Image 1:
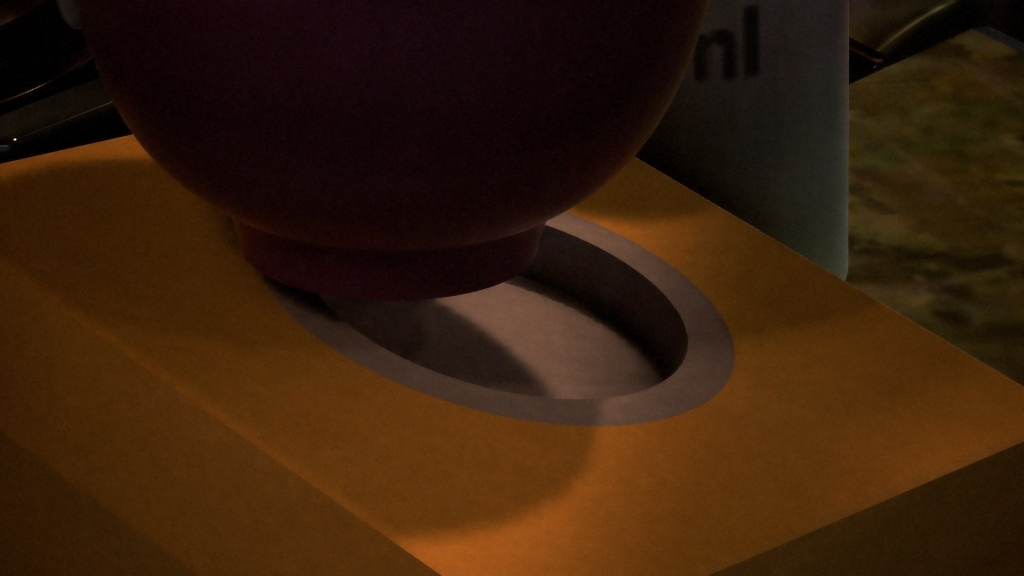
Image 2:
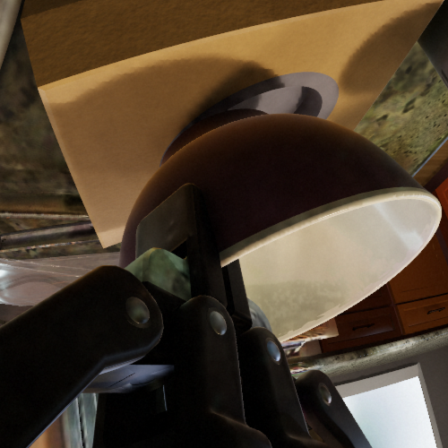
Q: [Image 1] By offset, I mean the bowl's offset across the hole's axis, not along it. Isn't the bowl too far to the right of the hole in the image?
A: No

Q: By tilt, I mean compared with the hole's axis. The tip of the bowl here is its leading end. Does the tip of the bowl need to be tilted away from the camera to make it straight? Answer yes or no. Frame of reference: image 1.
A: yes

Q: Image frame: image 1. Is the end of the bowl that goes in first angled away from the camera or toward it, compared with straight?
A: toward

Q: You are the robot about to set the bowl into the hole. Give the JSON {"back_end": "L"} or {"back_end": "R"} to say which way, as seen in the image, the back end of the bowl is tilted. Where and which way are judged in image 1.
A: {"back_end": "L"}

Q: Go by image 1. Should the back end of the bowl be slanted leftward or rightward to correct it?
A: It should be slanted rightward.

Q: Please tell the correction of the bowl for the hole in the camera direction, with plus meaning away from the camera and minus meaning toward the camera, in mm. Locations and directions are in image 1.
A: +10.0 mm

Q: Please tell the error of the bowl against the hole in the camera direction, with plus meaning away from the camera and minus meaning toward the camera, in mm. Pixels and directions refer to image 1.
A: -10.0 mm
